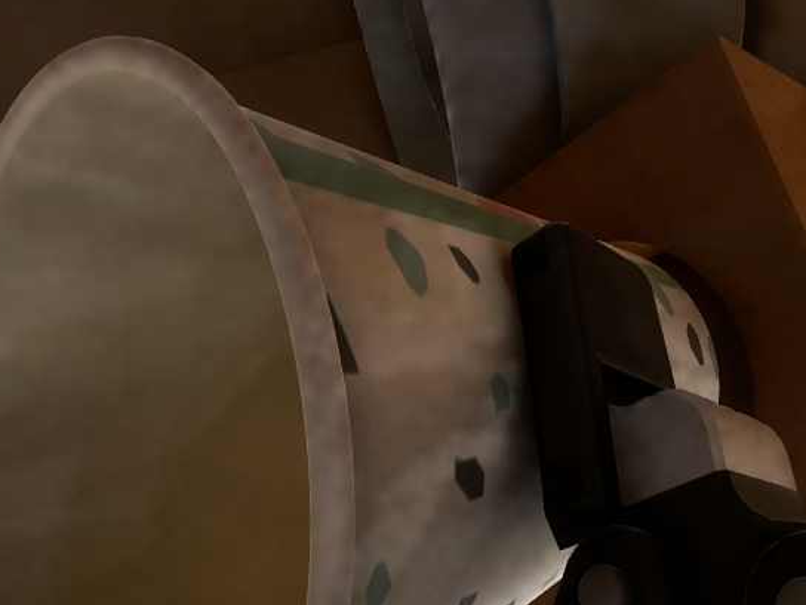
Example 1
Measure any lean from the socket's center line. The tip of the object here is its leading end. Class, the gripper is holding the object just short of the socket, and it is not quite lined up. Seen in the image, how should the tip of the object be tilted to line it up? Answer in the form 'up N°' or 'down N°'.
down 1.8°
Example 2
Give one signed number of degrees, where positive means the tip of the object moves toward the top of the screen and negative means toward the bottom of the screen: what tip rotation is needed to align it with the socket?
-1.8
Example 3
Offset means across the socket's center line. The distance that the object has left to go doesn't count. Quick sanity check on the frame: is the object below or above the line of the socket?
Above
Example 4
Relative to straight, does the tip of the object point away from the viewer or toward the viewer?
away
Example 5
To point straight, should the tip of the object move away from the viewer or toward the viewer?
toward
